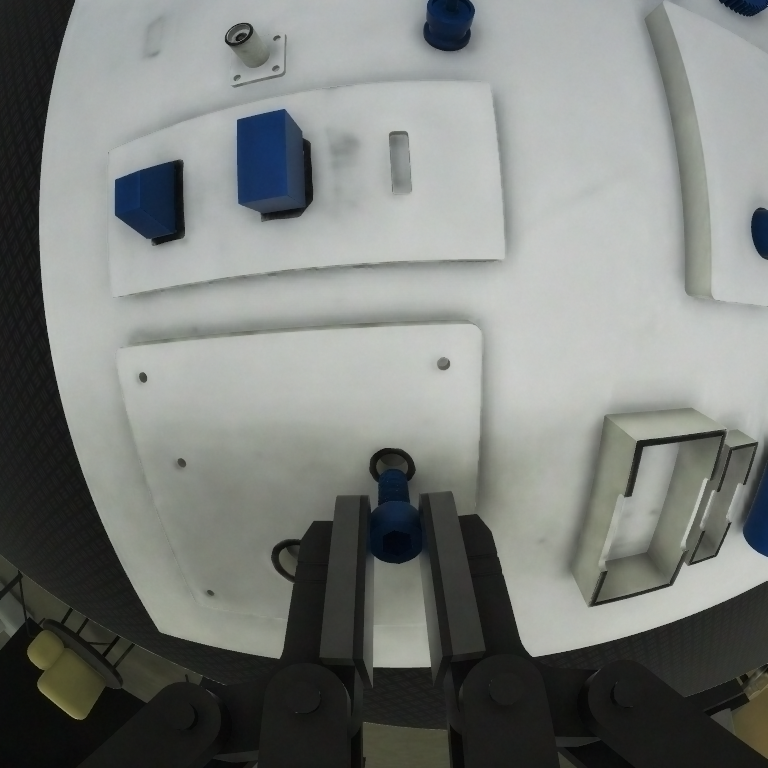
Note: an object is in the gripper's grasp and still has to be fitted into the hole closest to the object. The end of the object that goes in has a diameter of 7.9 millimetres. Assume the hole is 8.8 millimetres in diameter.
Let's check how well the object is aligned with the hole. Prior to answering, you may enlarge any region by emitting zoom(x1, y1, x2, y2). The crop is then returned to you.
zoom(300, 440, 430, 570)
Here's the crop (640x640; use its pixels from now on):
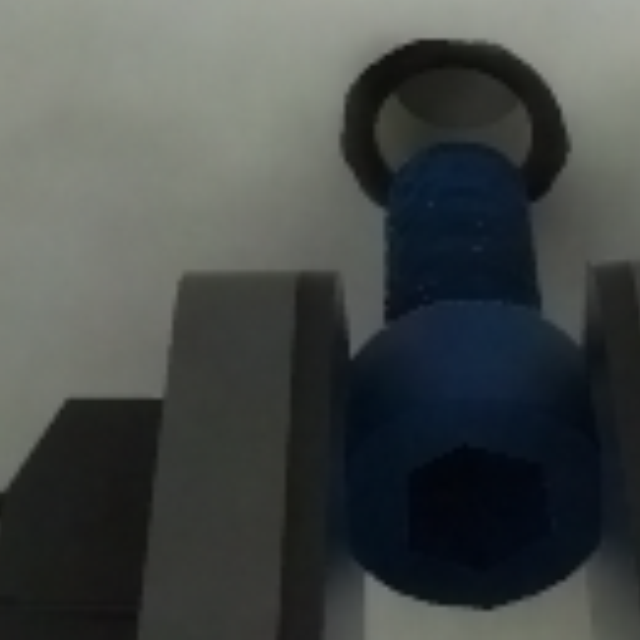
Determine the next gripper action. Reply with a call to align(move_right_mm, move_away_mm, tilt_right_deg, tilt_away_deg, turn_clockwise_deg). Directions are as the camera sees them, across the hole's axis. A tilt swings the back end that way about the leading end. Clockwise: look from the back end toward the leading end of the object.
align(-0.4, -2.7, -4, 1, 0)
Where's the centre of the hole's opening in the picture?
(453, 137)
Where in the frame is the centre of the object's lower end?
(456, 198)
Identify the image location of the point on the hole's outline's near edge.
(458, 67)
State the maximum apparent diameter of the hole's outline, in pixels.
158 px
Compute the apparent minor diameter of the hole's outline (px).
136 px
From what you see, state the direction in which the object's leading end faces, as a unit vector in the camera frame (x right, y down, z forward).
[-0.01, -0.26, 0.97]
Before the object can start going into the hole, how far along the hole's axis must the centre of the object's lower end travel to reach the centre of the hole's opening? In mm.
2.2 mm
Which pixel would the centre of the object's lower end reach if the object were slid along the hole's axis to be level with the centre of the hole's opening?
(458, 179)
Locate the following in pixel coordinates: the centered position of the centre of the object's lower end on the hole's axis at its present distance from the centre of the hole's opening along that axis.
(452, 156)
